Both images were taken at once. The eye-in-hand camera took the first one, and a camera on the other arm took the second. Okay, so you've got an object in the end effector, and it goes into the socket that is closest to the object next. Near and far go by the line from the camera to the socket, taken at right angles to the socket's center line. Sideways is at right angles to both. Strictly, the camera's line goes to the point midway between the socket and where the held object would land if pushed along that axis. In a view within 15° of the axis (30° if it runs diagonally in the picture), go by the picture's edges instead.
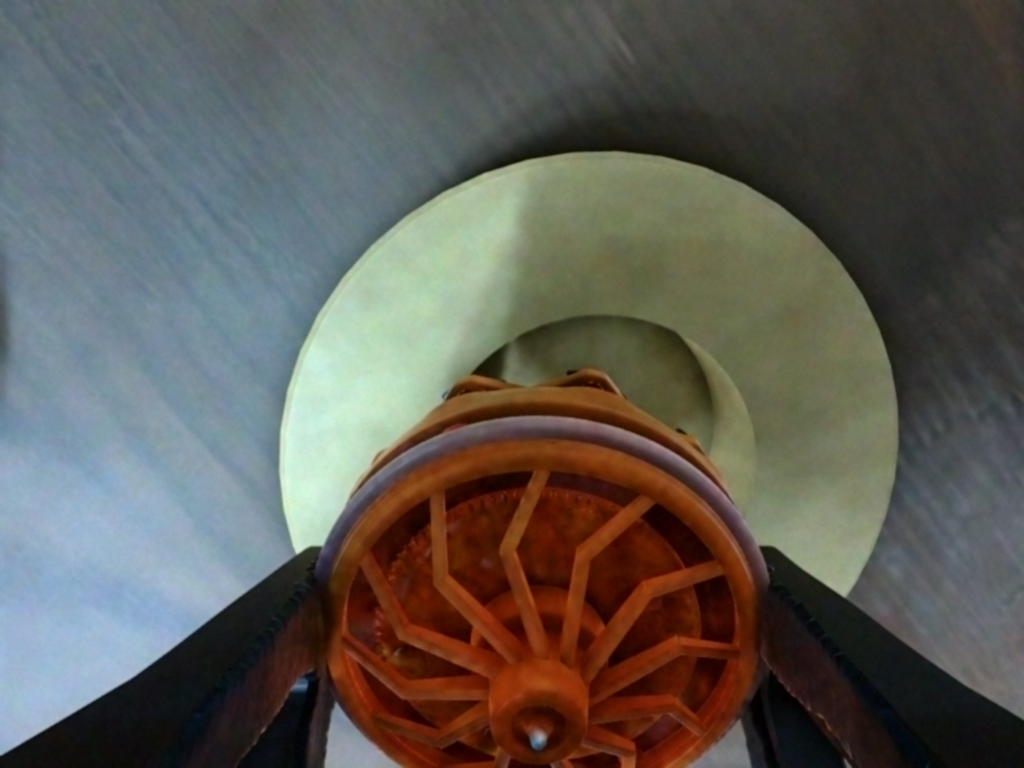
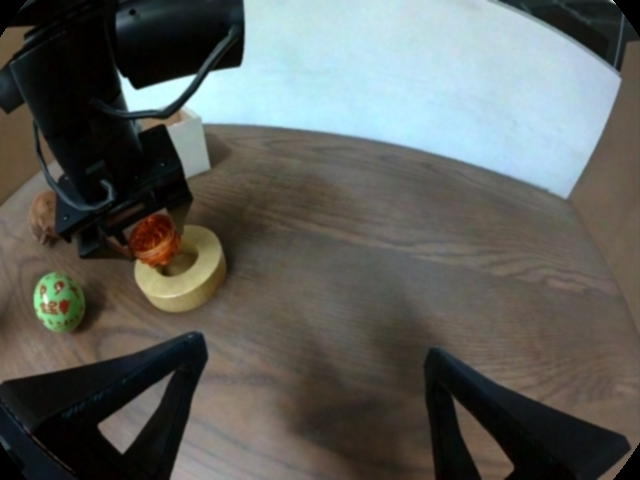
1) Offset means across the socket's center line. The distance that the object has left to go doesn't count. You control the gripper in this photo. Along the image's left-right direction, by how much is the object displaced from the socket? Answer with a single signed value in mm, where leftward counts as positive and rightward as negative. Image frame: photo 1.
+10.6 mm
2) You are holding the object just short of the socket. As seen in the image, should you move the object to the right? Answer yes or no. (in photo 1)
Yes
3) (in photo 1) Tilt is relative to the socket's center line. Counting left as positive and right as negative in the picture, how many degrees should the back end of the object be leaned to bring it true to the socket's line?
-7°
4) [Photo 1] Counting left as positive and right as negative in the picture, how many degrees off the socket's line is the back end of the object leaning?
7°
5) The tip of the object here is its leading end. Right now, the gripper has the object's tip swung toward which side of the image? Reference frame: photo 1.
Right
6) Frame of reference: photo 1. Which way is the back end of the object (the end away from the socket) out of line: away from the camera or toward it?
Away from the camera
